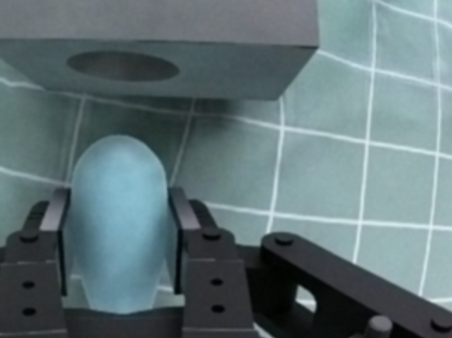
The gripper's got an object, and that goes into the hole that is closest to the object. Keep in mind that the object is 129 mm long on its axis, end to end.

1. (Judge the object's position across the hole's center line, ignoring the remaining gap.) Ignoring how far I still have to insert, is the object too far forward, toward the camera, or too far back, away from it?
It's too far back.
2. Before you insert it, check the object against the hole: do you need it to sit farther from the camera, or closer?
Closer
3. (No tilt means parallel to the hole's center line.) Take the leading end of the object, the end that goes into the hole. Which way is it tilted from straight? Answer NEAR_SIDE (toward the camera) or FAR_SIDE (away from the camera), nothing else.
NEAR_SIDE
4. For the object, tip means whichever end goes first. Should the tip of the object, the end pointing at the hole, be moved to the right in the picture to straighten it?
Yes
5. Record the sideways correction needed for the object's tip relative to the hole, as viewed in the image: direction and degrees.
Right, 6°
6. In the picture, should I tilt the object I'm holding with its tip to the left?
No
